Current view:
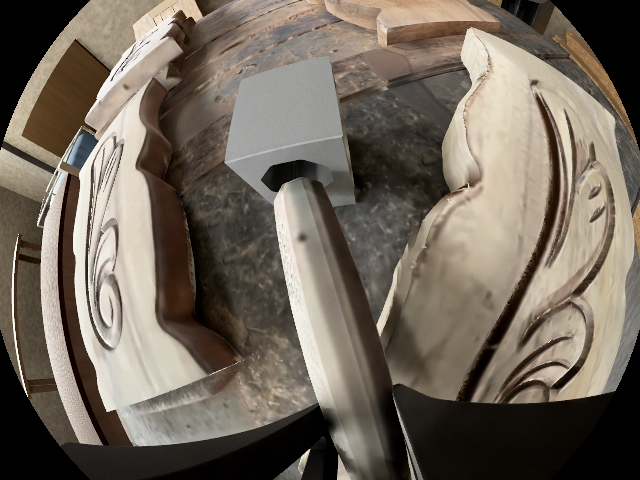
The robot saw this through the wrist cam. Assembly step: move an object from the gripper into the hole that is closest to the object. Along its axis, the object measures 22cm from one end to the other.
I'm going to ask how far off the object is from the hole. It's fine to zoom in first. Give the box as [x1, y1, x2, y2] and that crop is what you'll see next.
[150, 150, 410, 410]
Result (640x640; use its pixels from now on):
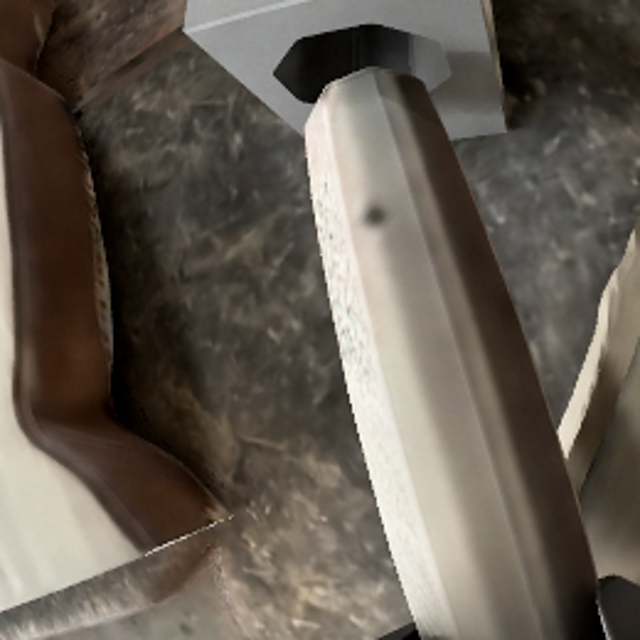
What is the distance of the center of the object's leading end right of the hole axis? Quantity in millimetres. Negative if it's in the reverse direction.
0.5
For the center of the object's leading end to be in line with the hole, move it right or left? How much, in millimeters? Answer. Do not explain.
0.5 mm left
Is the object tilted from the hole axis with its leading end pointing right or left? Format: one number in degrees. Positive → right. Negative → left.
-10
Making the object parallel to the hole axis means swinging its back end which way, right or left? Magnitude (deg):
10 degrees left
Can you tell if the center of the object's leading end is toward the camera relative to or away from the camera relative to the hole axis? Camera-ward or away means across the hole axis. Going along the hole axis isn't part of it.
Away
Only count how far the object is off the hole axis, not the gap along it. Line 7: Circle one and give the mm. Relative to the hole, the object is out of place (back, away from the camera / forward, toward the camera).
Back, away from the camera, 1.9 mm
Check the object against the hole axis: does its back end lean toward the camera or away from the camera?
Toward
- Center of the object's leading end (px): (366, 103)
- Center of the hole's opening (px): (363, 73)
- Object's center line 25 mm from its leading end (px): (400, 224)
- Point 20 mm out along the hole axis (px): (366, 179)
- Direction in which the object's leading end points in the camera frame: [-0.26, -0.85, 0.46]
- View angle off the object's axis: 50 degrees
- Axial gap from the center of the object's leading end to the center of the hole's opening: 5.2 mm
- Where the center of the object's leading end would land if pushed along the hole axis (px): (366, 78)
